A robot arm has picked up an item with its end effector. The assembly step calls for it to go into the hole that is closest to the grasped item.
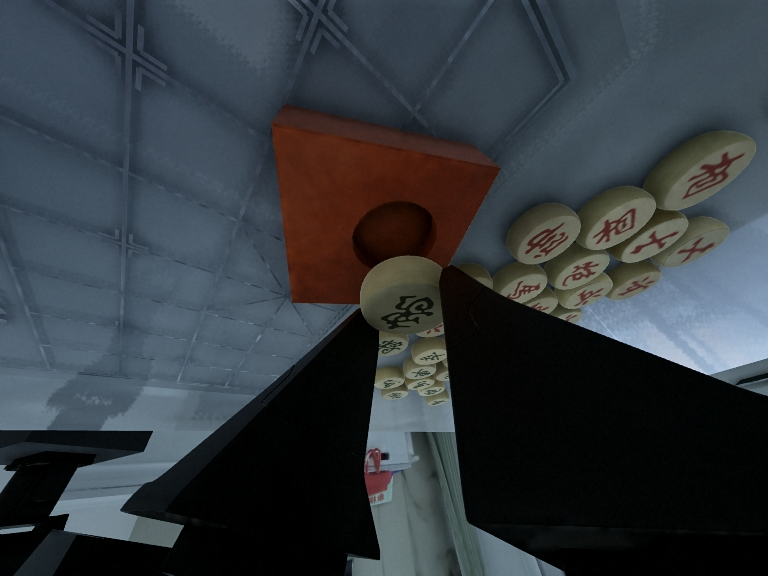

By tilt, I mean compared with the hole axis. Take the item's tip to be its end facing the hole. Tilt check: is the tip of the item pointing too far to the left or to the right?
right

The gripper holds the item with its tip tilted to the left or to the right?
The tip is tilted to the right.

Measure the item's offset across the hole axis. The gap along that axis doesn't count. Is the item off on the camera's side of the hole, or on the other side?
the other side

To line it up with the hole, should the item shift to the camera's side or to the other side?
the camera's side

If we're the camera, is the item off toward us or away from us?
away from us
